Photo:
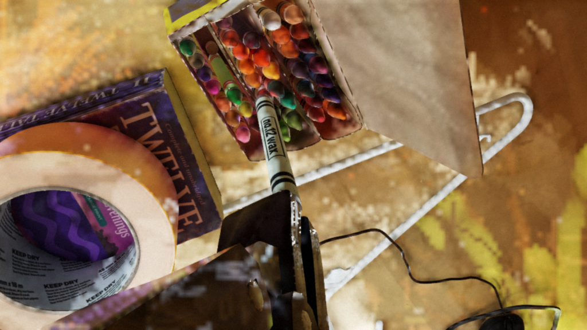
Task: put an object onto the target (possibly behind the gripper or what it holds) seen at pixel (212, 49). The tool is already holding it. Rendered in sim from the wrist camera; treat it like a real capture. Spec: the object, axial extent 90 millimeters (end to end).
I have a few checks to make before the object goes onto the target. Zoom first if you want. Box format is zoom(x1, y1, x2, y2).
zoom(180, 30, 320, 170)
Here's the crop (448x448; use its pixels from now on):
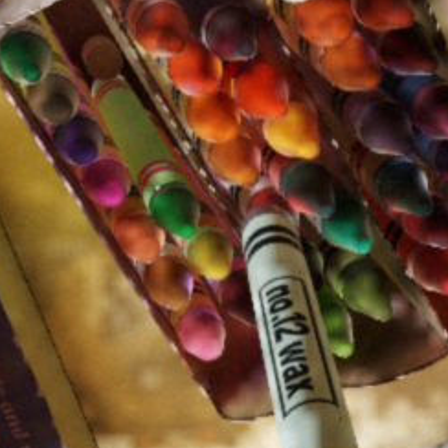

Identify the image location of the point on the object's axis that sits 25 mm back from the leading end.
(285, 305)

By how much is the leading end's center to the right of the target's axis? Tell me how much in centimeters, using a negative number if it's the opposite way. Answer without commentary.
1.04

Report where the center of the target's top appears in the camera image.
(104, 62)

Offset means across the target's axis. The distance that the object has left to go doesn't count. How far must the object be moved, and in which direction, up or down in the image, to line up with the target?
2.7 mm up

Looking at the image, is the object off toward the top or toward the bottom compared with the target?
It's off toward the bottom of the image.

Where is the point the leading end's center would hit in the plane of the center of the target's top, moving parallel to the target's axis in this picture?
(157, 72)

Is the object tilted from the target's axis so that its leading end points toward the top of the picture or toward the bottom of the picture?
up

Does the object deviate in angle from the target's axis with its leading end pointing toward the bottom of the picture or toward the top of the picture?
up

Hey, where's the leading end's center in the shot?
(267, 228)

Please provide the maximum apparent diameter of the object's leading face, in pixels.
54 px

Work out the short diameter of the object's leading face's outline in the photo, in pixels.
50 px
